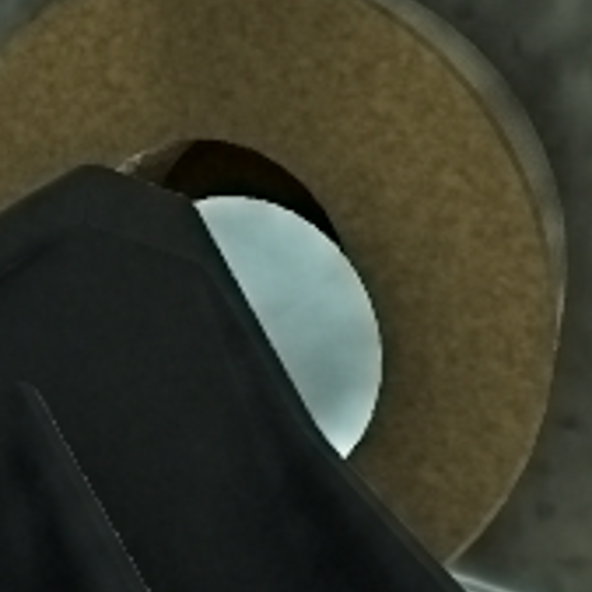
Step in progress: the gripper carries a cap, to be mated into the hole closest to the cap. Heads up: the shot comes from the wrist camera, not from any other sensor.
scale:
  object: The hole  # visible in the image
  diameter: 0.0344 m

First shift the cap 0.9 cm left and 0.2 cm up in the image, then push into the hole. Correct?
No. Tilt the cap's tail end 10.4° right and 3.5° up in the image, pivoting on its leading end. Then make that move, and push it straight in.
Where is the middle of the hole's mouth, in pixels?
(204, 287)
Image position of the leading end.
(254, 332)
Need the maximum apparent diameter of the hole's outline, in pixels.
307
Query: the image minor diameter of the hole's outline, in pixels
275
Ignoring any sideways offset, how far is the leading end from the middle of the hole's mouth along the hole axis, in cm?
0.9 cm
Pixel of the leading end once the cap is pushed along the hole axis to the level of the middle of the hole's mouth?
(277, 312)
